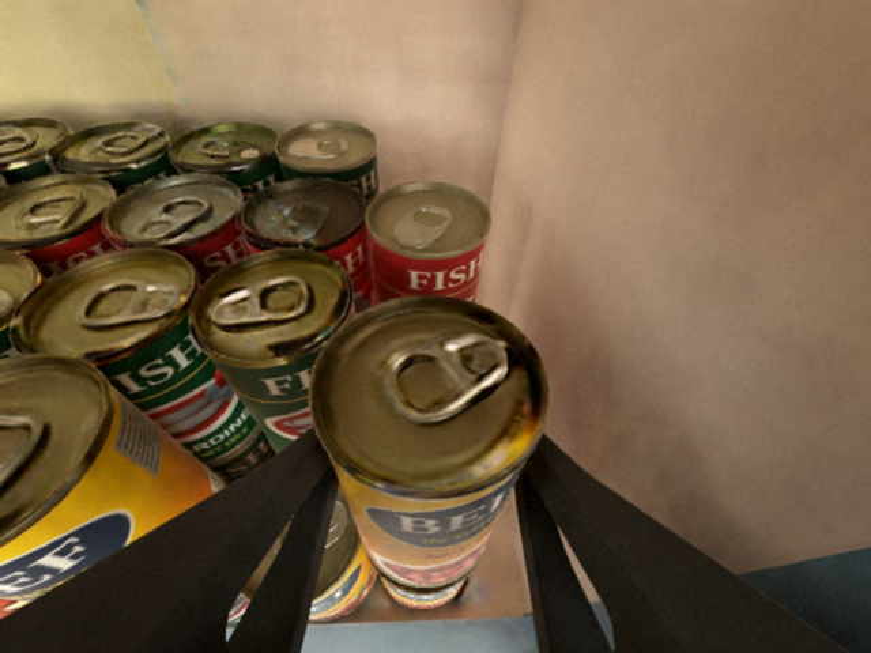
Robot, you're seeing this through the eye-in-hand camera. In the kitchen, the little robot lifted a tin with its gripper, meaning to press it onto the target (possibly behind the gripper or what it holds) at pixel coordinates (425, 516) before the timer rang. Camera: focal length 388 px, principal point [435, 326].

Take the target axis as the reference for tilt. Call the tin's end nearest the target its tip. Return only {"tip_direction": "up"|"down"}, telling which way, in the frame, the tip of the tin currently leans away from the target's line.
{"tip_direction": "down"}
